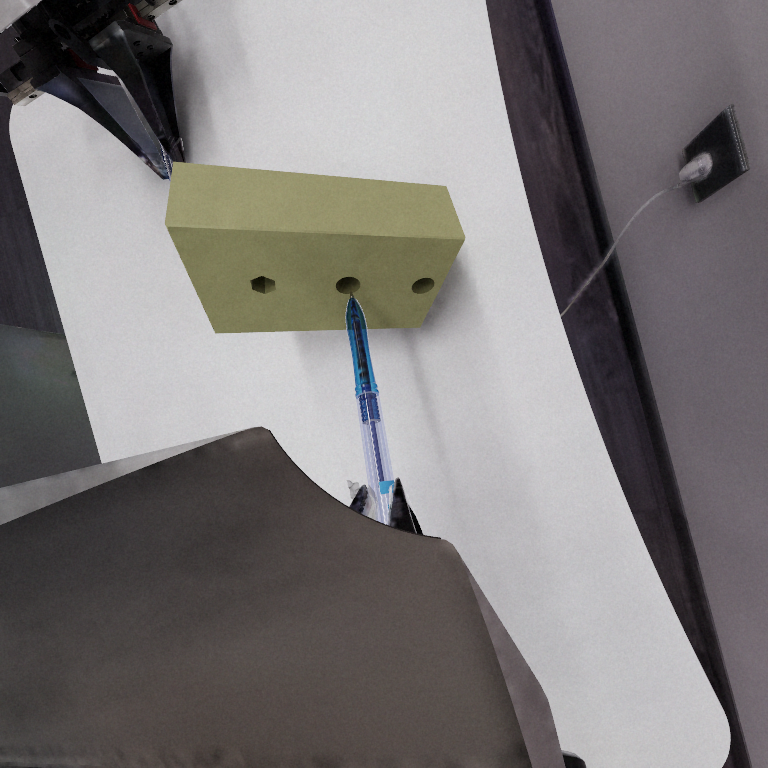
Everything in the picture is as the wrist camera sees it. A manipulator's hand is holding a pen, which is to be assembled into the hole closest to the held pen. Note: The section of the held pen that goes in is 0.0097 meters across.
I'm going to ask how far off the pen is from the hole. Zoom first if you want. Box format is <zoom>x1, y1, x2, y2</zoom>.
<zoom>300, 250, 400, 350</zoom>
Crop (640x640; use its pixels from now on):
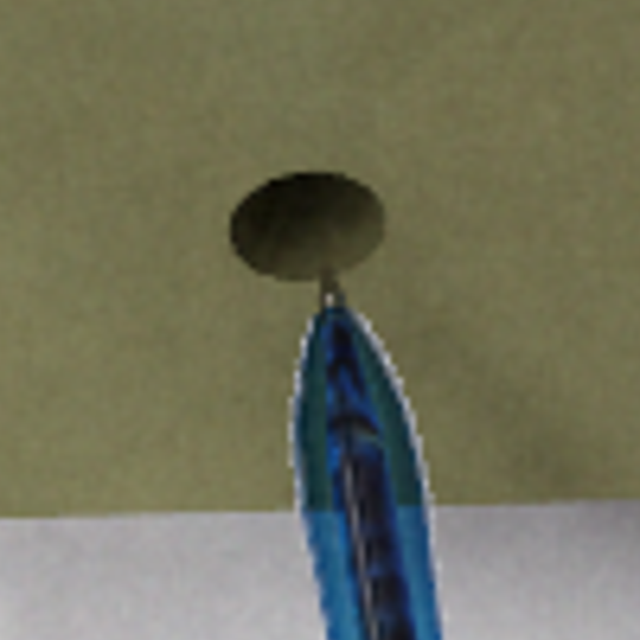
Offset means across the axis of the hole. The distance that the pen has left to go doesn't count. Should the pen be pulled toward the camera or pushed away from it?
pushed
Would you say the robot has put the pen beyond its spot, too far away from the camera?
No
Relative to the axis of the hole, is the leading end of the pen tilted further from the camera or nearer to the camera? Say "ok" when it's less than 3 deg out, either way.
ok
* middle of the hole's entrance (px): (308, 228)
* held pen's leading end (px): (326, 265)
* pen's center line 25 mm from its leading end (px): (370, 540)
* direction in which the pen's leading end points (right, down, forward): [-0.17, -0.91, 0.38]
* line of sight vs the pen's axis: 51 deg
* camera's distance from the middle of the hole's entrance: 17.7 cm
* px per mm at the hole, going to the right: 12.4
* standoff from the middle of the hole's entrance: 7.3 mm
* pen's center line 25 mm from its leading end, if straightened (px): (371, 536)
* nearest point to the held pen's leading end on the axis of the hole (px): (319, 300)
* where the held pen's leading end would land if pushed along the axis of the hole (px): (314, 192)
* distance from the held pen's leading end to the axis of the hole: 4.1 mm
